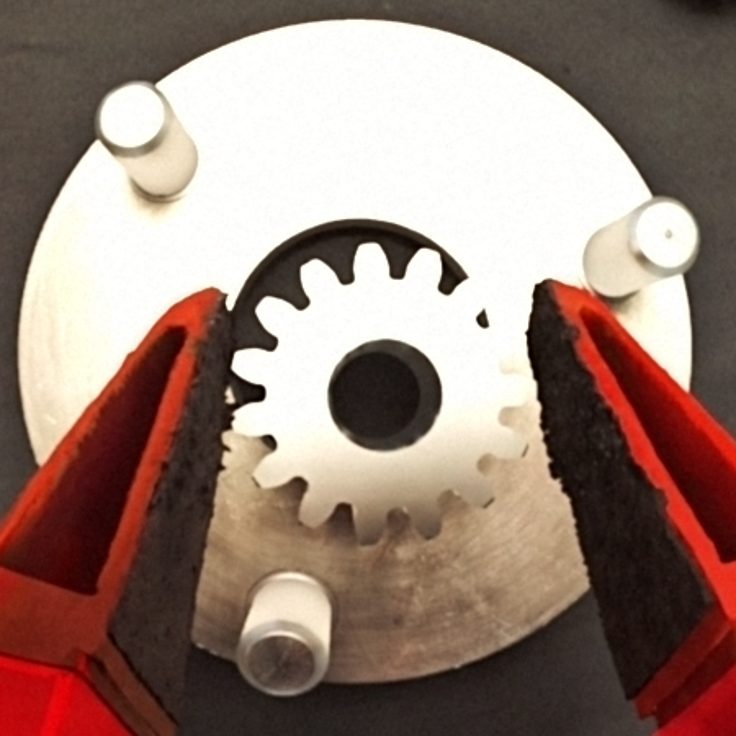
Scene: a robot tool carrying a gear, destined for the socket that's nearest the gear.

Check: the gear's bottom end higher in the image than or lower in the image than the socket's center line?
lower
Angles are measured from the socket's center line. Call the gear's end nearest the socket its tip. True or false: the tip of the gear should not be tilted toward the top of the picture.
False
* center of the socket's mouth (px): [359, 347]
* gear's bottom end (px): [375, 395]
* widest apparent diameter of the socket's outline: 267 px
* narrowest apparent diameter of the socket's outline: 258 px
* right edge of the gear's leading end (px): [498, 390]
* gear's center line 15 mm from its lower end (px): [380, 395]
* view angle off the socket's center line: 3°
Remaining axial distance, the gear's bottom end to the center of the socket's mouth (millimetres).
Can't tell exactly when looking along the axis: about 9 to 23 mm. A look from the side would help.
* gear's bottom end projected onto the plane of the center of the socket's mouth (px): [372, 393]
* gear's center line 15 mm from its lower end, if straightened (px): [381, 398]
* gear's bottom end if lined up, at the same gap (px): [361, 345]
